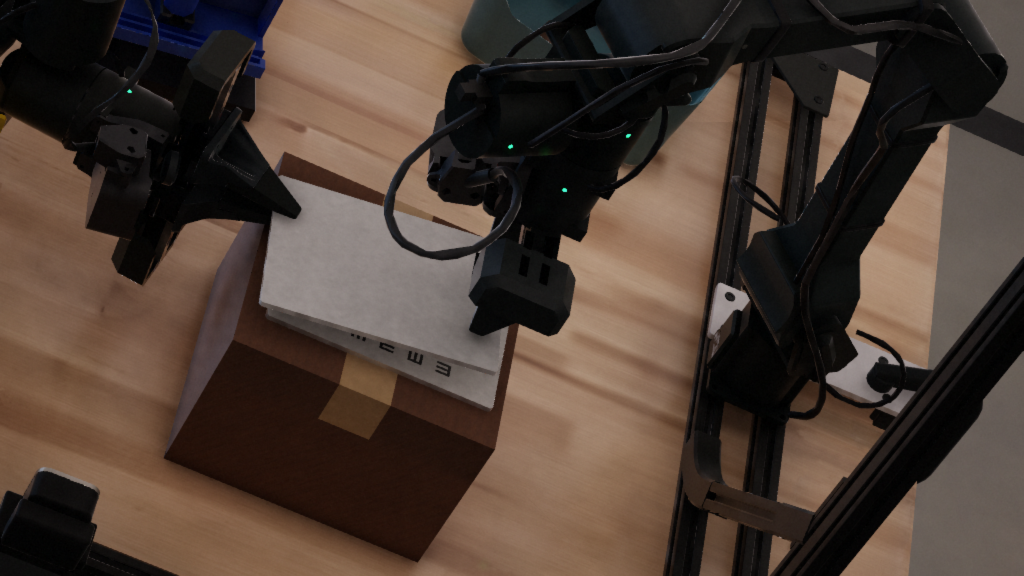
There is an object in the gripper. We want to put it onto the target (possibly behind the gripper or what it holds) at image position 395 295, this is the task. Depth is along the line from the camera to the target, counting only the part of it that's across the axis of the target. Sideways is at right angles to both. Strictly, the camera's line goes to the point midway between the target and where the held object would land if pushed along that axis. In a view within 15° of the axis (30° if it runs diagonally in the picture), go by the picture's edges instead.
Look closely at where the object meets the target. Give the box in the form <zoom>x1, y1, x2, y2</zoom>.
<zoom>120, 80, 610, 570</zoom>
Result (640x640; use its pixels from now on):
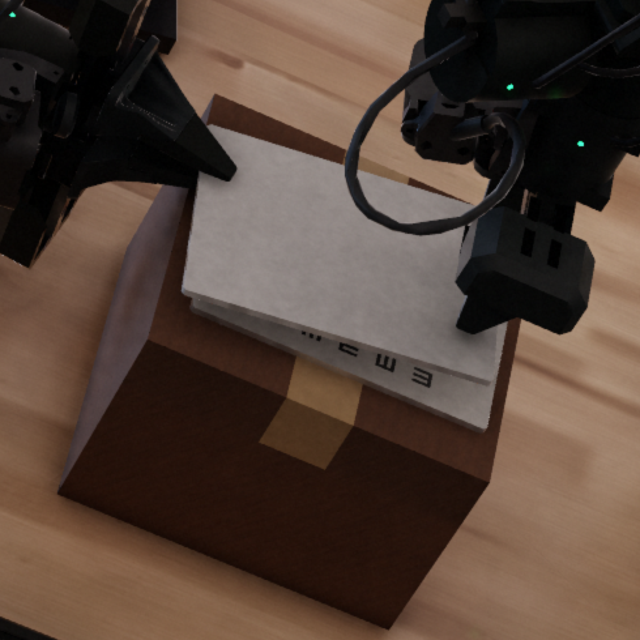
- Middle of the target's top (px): [360, 282]

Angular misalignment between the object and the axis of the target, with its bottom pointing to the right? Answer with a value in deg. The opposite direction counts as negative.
5

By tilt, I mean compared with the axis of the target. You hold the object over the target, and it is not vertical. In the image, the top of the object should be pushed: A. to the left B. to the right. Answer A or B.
B
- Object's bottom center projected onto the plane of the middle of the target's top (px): [329, 282]
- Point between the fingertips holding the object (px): [233, 179]

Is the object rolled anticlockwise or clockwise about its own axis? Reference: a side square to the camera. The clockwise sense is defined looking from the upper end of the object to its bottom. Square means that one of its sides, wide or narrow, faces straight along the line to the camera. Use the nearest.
Anticlockwise
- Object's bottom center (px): [346, 256]
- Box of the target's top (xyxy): [190, 136, 521, 431]
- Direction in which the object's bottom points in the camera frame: [-0.34, 0.69, 0.63]

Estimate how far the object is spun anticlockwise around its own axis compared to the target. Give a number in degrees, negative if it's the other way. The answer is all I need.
4

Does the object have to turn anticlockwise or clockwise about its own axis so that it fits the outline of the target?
Clockwise

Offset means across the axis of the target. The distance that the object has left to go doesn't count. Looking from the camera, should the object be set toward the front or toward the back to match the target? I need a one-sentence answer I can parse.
It should be set toward the back.

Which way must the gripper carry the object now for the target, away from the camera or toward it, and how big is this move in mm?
Away from the camera, 12 mm.

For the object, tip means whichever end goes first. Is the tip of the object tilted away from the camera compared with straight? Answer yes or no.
no

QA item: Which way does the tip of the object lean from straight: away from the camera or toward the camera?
The tip leans 2° toward the camera.

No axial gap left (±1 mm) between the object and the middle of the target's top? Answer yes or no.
No
